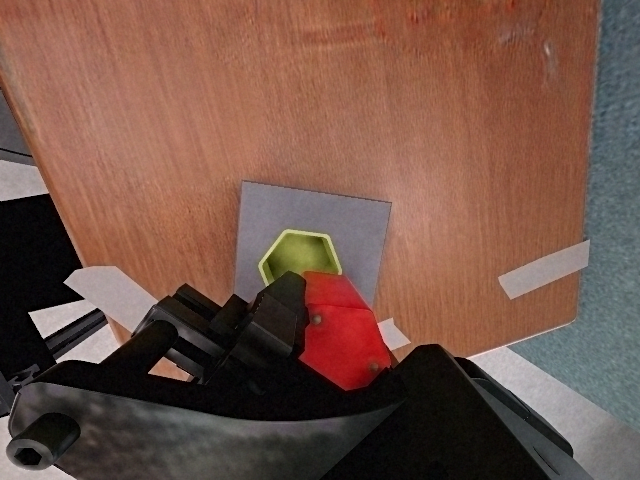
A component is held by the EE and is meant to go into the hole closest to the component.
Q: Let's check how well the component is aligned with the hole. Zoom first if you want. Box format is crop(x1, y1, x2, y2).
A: crop(210, 170, 450, 410)
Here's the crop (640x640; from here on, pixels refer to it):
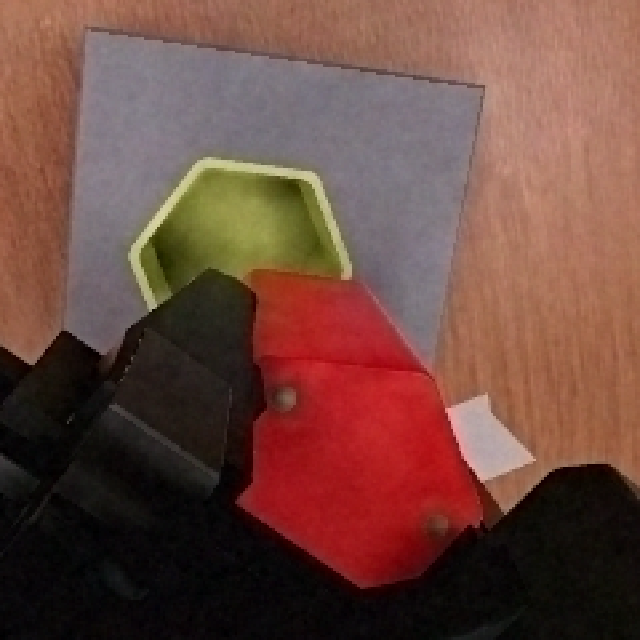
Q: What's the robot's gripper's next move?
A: Swing the component's back end 4.0 deg to the right and 4.2 deg away from the viewer, pivoting on its leading end. Move the component 2.6 mm to the left and 17.9 mm toward the viewer. Then push it straight in.
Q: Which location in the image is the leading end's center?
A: x=290, y=370
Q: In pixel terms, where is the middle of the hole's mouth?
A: x=241, y=265
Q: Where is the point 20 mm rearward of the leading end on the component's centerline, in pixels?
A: x=300, y=426
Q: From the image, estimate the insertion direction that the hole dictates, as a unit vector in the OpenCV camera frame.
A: [-0.18, -0.18, 0.97]
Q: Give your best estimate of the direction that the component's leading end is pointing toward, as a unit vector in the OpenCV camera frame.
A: [-0.09, -0.13, 0.99]
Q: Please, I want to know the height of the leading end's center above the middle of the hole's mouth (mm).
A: 16.9 mm
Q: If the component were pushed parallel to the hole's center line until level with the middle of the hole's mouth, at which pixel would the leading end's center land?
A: x=277, y=333
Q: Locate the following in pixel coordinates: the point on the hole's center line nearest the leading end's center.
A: x=250, y=293
